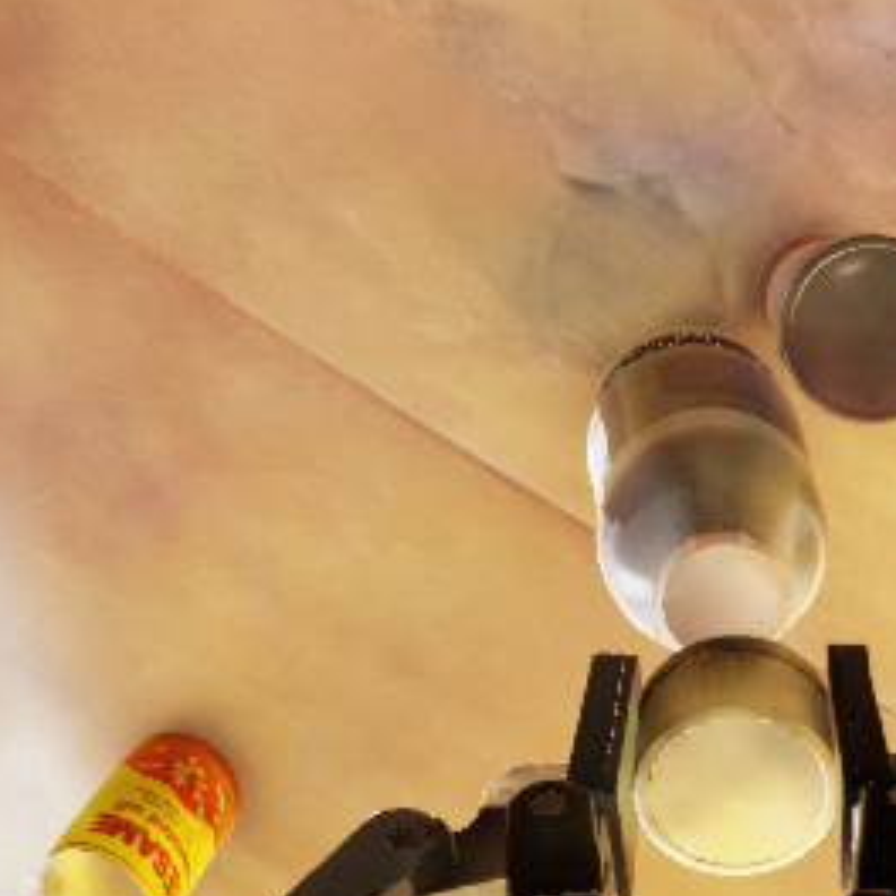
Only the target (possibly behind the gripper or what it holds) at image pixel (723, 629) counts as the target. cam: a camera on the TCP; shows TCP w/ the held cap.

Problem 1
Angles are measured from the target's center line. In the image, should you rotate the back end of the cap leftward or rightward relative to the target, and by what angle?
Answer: Rightward, 3°

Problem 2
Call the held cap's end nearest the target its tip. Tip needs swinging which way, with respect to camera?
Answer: Away from the camera.

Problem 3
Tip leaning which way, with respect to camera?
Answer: Toward the camera.

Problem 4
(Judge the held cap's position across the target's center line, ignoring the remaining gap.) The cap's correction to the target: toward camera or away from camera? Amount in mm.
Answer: Toward camera, 7 mm.

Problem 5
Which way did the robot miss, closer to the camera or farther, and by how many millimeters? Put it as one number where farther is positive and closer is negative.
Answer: +7 mm

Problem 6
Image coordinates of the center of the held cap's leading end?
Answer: (734, 724)

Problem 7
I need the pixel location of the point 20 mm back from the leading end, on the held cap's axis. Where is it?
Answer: (737, 794)

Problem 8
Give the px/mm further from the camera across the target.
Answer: 5.0

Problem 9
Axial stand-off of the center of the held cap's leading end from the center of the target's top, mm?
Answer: 23 mm

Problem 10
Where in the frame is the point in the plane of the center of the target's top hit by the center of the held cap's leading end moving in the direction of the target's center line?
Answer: (725, 664)
